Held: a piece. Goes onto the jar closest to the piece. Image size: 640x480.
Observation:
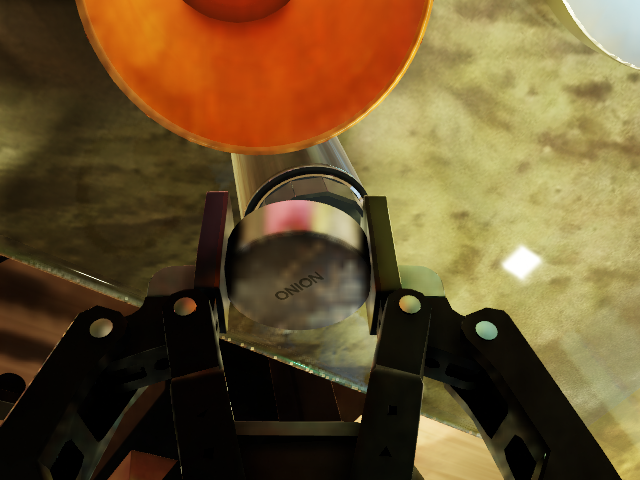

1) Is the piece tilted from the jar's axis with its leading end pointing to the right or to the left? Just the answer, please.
Right
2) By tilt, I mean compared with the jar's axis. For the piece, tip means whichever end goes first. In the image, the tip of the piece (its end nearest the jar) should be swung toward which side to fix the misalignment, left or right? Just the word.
left
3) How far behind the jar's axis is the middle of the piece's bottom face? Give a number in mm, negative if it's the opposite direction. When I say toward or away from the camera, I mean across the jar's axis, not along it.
-1.5
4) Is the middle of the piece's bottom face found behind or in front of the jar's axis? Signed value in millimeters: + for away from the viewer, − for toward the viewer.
-1.5
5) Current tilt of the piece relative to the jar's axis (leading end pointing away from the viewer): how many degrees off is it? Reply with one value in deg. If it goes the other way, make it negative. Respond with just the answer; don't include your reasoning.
-6
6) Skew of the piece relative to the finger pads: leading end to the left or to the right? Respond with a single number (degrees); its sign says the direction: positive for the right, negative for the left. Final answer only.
0
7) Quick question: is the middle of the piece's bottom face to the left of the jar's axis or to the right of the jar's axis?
Left
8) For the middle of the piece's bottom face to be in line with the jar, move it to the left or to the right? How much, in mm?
5.9 mm right
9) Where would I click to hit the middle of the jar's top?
[314, 243]
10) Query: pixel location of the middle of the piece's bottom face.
[298, 254]
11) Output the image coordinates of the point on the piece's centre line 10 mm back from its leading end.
[298, 279]
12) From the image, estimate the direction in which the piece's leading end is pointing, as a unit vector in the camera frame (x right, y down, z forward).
[-0.03, -0.69, 0.72]
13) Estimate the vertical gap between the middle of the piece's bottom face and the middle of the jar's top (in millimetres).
5.0
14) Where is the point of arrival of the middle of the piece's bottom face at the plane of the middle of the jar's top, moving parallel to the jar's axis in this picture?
[295, 245]
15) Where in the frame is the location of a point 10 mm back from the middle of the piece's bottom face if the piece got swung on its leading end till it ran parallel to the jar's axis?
[304, 275]
